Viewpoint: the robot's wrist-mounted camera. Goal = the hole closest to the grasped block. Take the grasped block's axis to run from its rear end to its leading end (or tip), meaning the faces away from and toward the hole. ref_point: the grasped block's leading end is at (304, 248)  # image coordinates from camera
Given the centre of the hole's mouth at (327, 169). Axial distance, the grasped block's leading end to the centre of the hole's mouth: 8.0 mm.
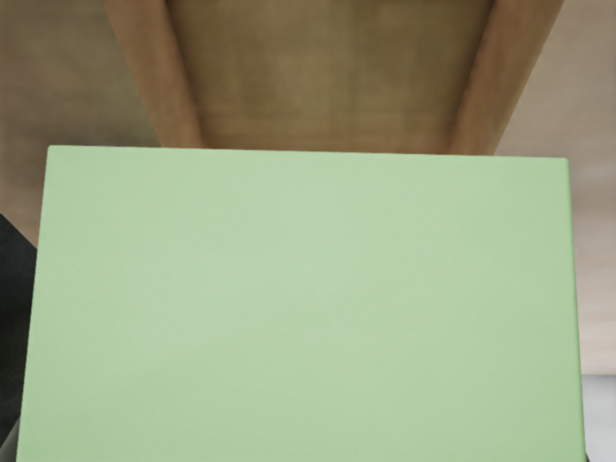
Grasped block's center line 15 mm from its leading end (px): (300, 397)
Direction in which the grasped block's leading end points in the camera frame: [0.02, -0.98, 0.21]
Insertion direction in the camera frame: [0.01, -0.92, 0.38]
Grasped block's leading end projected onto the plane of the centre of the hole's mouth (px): (305, 179)
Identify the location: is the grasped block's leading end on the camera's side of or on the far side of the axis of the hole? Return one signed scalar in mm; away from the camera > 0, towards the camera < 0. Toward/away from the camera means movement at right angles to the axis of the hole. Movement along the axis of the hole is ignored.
2
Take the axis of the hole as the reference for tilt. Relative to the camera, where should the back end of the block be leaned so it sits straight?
Toward the camera
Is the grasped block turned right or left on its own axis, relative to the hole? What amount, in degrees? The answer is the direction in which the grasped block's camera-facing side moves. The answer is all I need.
1.9 degrees right
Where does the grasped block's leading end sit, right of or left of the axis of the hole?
Left
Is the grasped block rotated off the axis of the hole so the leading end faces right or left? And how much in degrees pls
0.5 degrees right
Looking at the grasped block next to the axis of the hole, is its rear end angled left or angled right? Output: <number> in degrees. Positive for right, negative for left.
-0.5
